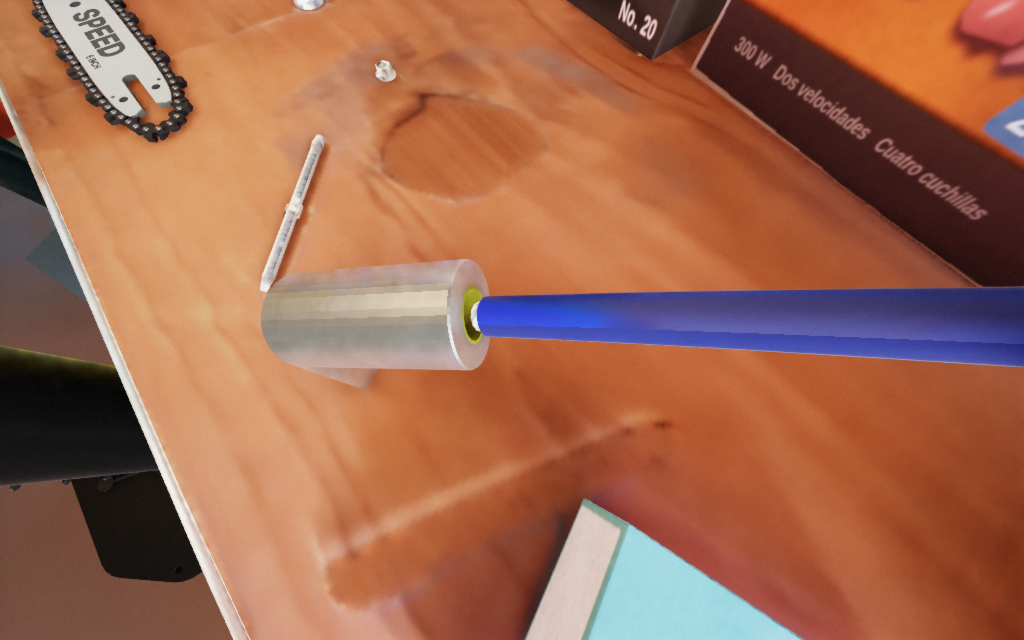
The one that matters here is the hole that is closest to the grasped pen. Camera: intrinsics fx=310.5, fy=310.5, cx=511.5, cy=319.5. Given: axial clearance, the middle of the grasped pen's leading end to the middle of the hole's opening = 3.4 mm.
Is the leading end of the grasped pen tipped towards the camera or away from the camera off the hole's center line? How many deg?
14 deg away

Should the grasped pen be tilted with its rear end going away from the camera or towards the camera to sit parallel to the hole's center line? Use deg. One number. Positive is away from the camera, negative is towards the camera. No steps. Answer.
14

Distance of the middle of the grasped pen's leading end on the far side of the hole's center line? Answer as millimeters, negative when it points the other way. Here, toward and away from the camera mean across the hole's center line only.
-5.5

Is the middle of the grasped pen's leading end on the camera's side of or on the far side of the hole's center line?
Camera's side

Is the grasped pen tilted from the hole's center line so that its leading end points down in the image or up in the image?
Up

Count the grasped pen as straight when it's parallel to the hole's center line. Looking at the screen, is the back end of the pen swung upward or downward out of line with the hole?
downward

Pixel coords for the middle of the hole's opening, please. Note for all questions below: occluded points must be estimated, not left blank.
(474, 314)

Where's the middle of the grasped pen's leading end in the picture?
(479, 316)

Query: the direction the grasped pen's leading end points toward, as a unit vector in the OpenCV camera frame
[-0.88, -0.02, 0.48]

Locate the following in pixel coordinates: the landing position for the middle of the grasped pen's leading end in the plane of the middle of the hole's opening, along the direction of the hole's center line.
(465, 316)
